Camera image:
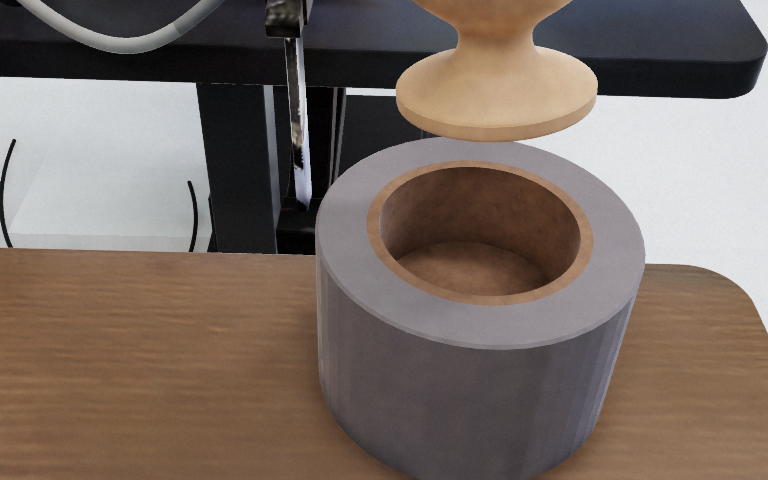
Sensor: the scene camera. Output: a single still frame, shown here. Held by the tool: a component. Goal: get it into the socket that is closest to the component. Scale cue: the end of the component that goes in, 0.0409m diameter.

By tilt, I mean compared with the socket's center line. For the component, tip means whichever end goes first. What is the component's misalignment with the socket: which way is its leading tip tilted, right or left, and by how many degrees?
Right, 7 degrees

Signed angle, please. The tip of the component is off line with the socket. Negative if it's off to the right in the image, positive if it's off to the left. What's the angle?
-7°

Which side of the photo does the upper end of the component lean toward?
The left.

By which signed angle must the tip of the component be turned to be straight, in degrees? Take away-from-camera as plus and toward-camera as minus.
+6°
